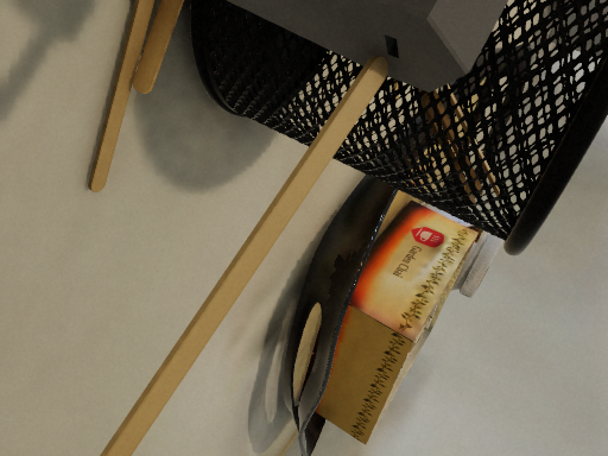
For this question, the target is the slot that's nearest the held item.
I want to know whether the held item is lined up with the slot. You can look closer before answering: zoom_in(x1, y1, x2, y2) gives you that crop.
zoom_in(260, 0, 470, 210)
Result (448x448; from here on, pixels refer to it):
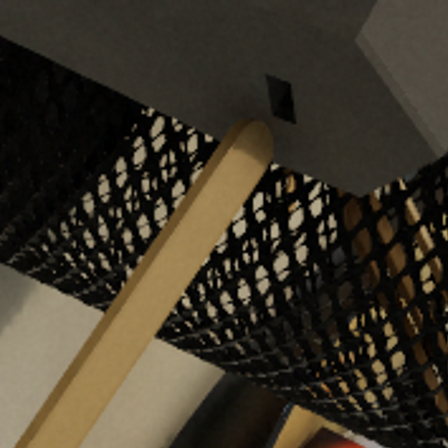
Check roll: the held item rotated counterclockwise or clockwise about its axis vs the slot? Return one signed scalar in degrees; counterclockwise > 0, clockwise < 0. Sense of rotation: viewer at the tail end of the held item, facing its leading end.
21
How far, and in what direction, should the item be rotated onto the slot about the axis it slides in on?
21 degrees clockwise
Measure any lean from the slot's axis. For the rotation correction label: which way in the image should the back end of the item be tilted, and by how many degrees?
Right, 5°
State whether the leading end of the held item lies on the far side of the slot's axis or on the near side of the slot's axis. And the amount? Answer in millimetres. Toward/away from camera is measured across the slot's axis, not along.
Far side, 5 mm
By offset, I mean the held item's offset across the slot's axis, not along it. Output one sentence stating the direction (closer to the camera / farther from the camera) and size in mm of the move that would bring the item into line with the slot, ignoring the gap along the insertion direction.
Move it 5 mm closer to the camera.
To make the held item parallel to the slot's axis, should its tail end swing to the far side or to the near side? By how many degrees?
Near side, 1°
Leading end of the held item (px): [263, 127]
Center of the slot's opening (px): [281, 100]
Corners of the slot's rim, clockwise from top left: [264, 73], [290, 82], [296, 125], [272, 115]
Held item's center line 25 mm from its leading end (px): [81, 396]
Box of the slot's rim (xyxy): [264, 73, 296, 125]
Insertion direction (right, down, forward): [0.49, -0.87, 0.07]
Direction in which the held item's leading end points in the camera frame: [0.56, -0.83, 0.06]
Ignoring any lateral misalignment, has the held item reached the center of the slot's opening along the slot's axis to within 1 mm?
Yes
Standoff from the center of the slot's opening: 0 mm
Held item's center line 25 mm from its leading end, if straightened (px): [104, 409]
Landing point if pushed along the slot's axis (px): [264, 125]
